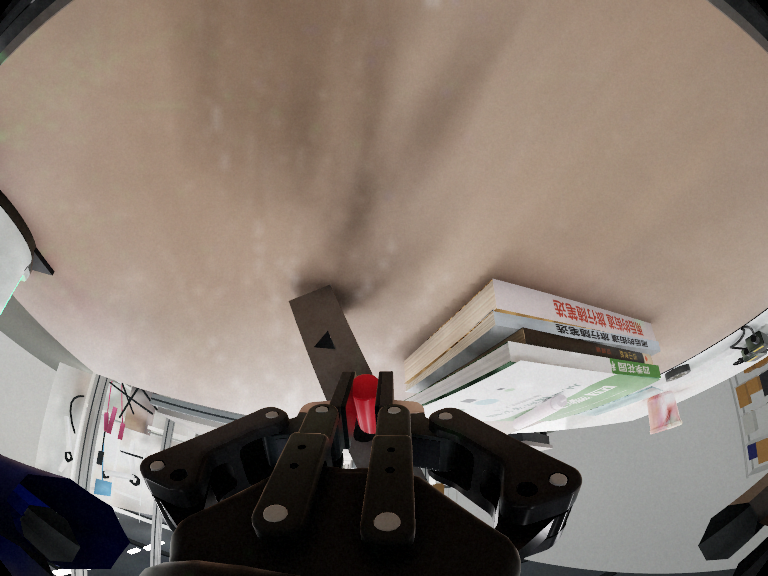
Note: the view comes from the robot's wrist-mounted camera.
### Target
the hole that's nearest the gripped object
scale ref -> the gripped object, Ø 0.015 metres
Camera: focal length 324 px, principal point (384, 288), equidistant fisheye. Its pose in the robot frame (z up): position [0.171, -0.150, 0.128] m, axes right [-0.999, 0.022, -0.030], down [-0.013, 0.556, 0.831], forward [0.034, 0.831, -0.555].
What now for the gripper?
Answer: Swing the gripped object's tail end 15.9° down in the image, pivoting on its leading end. Shift the gripped object 0.5 cm left and 0.2 cm down in the image. Then push it straight in.

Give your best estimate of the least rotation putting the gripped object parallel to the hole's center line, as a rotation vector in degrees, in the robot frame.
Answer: [-16, 0, -2]

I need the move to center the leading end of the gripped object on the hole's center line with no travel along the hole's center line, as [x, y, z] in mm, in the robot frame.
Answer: [5.0, 0.0, 2.3]

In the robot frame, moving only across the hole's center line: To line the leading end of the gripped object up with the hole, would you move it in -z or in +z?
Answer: +z
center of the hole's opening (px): (363, 427)
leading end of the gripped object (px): (372, 423)
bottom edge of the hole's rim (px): (363, 442)
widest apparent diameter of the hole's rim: 31 px
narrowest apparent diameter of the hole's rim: 28 px
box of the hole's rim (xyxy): [348, 413, 378, 442]
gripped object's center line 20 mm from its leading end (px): (369, 406)
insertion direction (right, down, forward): [0.02, 0.56, 0.83]
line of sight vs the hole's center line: 10.2°
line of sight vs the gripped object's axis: 26.3°
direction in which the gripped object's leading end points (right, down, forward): [0.05, 0.76, 0.65]
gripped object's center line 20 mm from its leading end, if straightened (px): (370, 416)
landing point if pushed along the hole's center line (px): (372, 424)
